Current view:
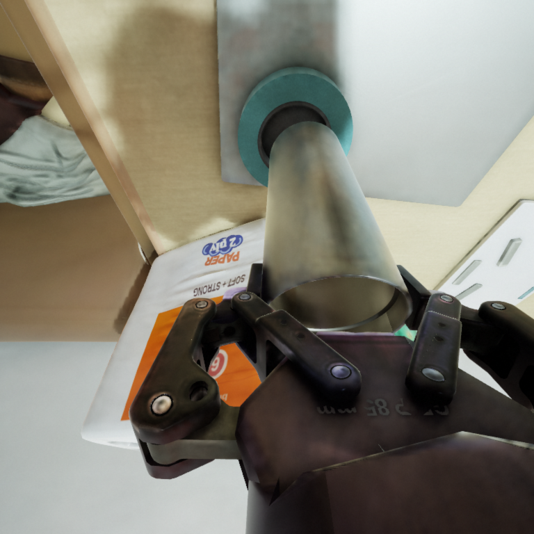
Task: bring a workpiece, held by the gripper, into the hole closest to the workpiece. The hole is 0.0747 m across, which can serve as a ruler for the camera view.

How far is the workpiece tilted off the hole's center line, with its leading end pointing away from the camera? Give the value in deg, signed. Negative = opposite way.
0
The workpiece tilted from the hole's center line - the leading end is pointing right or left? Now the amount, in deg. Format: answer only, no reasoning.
0 degrees
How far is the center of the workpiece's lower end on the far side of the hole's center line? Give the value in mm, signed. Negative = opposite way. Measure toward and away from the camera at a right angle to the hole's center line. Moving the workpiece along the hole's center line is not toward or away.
5.2
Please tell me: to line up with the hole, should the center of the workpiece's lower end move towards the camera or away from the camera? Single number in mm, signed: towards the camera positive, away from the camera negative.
5.2
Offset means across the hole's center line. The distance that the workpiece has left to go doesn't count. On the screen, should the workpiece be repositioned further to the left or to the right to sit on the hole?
It should be repositioned further to the left.
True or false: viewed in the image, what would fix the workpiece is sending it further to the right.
False
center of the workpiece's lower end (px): (304, 158)
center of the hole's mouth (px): (294, 143)
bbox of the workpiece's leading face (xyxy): [270, 121, 340, 189]
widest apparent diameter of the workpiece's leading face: 73 px
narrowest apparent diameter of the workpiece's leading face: 66 px
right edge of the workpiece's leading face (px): (340, 151)
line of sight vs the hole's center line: 23 degrees
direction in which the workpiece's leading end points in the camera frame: [0.02, -0.75, 0.66]
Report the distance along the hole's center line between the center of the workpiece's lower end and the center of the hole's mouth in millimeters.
Can't tell exactly from this far: probably 4 to 36 mm. A closer look would settle it.
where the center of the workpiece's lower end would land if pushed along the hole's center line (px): (302, 146)
